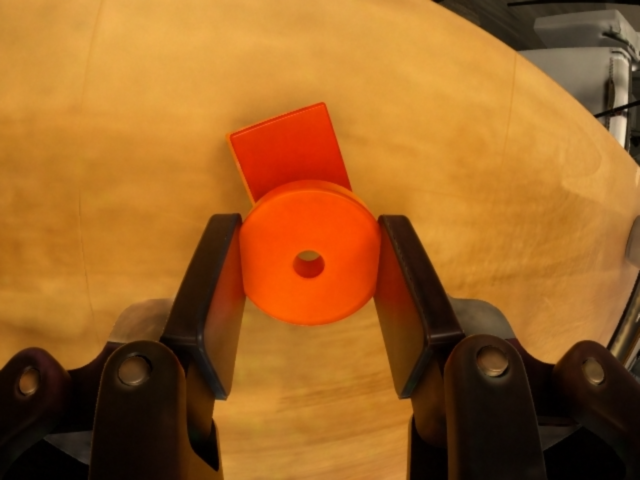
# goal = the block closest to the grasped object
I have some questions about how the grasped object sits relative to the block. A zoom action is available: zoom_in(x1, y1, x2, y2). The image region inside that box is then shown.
zoom_in(100, 60, 460, 420)
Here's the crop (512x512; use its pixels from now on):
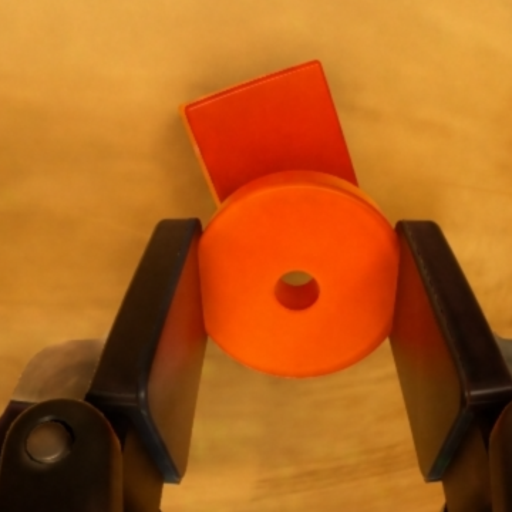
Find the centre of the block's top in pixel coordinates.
(281, 160)
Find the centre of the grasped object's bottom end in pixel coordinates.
(298, 267)
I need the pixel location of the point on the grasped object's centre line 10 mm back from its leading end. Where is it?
(299, 292)
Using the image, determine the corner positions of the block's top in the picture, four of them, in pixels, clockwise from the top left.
(182, 107), (321, 57), (367, 208), (244, 262)
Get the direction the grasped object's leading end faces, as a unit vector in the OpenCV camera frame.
[-0.04, -0.38, 0.92]
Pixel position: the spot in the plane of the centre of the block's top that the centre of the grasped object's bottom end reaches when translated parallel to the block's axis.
(284, 251)
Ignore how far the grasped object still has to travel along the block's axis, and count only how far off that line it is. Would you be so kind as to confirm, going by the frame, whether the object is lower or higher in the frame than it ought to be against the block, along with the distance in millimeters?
Lower, 18.7 mm
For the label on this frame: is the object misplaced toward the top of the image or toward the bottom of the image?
Bottom
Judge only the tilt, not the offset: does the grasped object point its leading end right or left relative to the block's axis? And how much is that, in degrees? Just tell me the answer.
17 degrees right
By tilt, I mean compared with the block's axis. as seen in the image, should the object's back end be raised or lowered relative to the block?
it should be raised.
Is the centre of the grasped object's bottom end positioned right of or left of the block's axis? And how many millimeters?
0.2 mm right
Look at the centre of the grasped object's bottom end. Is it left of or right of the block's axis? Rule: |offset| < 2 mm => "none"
none
